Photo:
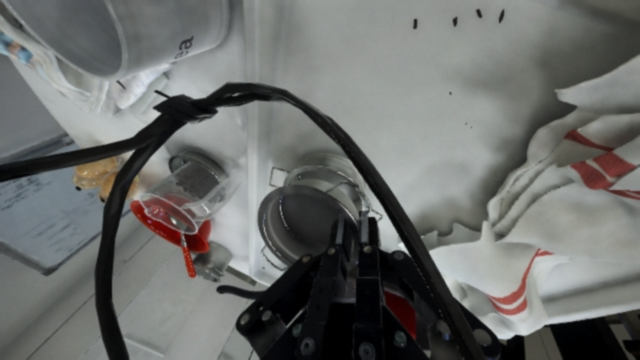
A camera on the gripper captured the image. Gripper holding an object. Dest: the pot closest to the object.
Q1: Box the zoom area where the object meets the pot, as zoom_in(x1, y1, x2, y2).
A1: zoom_in(240, 110, 400, 270)
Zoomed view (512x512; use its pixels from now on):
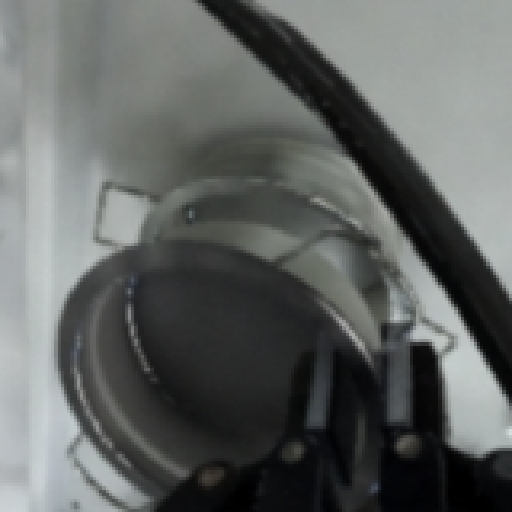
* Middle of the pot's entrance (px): x=266, y=290
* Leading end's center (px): x=247, y=341
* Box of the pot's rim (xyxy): [152, 195, 390, 367]
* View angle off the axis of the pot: 51.2 deg
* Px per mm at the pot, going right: 2.8
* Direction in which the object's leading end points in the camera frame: [0.32, -0.41, 0.86]
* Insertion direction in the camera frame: [0.30, -0.66, 0.69]
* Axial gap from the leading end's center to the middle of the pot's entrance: 29 mm
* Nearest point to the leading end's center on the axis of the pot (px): x=241, y=356
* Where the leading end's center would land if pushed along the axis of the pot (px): x=273, y=275

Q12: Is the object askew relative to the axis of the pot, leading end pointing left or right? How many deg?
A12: Right, 6.0 deg

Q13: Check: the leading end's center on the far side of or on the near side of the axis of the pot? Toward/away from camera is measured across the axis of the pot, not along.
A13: Near side

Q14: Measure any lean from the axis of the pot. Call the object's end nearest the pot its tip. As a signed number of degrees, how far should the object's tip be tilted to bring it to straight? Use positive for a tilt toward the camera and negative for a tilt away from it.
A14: +16.4°

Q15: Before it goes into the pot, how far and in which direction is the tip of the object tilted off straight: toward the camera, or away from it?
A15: 16.4° away from the camera

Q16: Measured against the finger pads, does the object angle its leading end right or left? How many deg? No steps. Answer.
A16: Right, 5.8 deg
